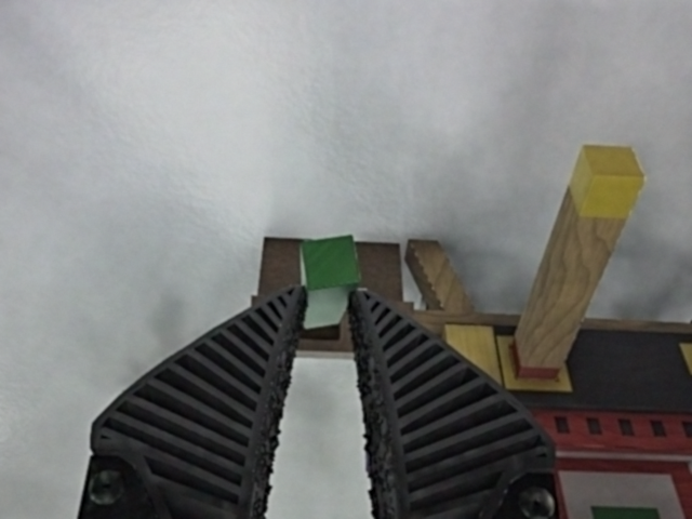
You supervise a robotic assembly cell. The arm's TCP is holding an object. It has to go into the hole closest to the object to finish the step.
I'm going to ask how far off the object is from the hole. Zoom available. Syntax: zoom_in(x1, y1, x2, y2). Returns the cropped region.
zoom_in(280, 280, 390, 390)
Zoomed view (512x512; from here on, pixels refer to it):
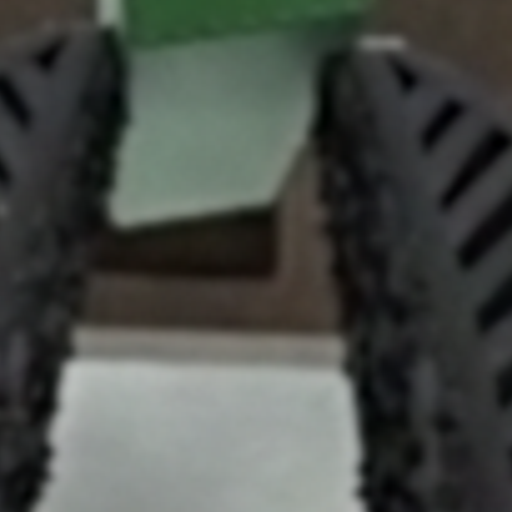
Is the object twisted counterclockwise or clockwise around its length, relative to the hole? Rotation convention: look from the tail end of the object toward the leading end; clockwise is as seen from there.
counterclockwise
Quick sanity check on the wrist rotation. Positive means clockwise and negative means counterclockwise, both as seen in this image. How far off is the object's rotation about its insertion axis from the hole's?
-11°
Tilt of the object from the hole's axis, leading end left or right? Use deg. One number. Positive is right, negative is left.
0
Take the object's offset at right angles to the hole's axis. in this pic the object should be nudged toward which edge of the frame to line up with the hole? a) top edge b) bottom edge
a
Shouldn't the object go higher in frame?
Yes
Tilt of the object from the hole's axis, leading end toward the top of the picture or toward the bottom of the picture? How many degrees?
0°
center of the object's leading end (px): (191, 190)
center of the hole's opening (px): (182, 220)
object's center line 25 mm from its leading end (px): (201, 124)
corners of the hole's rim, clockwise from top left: (84, 158), (285, 166), (281, 283), (79, 275)
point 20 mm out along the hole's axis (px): (189, 179)
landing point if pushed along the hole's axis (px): (180, 253)
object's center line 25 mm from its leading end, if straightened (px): (202, 125)
